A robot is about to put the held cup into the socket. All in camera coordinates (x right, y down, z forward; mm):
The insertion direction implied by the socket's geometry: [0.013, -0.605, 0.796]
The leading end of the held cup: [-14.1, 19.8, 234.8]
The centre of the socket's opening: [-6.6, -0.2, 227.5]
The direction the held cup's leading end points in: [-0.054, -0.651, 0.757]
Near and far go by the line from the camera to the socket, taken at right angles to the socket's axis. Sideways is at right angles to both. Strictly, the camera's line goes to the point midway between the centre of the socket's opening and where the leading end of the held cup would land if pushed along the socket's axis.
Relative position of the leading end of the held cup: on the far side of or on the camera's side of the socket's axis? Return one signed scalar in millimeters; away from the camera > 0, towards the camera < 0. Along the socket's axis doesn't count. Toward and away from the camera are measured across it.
21

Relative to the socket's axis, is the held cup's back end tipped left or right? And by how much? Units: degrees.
right, 4 degrees

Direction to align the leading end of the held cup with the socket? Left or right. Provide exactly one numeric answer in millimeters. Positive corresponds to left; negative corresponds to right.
-6

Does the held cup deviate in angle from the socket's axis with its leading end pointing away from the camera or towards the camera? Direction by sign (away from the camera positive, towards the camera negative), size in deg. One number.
-3
